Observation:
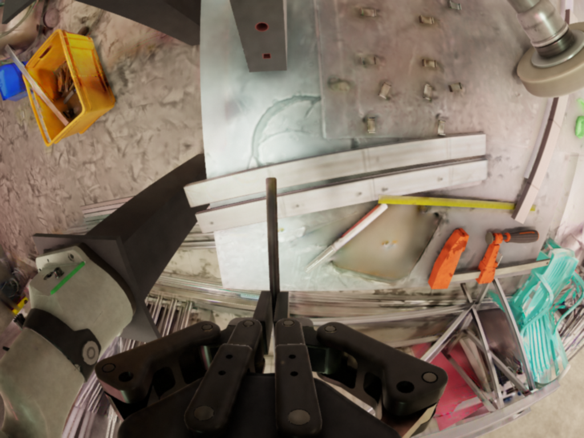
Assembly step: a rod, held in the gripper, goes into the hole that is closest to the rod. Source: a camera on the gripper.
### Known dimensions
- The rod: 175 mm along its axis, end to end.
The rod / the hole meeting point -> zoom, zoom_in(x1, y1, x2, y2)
zoom_in(140, 0, 450, 310)
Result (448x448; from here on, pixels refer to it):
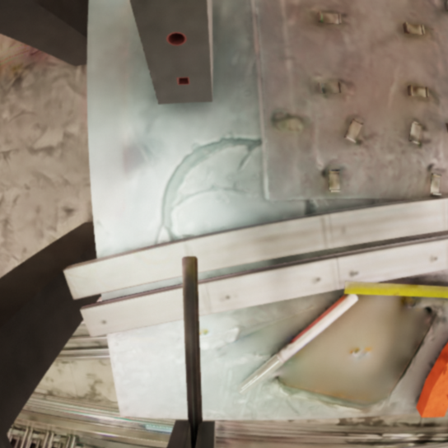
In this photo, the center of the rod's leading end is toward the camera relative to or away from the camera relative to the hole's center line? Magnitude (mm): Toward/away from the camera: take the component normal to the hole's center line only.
Away, 2.8 mm
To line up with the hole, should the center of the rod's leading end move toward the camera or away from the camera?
Toward
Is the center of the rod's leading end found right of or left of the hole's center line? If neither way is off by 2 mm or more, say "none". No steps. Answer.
Right
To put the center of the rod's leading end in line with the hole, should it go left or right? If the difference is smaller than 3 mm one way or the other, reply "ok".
Left
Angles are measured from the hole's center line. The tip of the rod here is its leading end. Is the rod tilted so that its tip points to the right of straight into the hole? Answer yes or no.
no
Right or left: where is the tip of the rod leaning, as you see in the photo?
left
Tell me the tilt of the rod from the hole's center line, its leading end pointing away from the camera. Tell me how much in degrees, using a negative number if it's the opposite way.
-11
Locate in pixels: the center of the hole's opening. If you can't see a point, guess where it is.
(176, 38)
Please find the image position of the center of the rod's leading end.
(189, 256)
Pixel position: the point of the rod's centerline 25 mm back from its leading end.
(191, 320)
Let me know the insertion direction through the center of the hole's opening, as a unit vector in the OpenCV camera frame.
[-0.01, -1.00, 0.07]
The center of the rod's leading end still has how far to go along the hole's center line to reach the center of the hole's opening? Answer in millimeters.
112.2 mm
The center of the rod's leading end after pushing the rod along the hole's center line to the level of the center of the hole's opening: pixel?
(193, 43)
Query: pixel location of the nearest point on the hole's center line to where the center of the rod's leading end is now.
(167, 254)
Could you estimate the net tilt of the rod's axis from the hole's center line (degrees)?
11 degrees
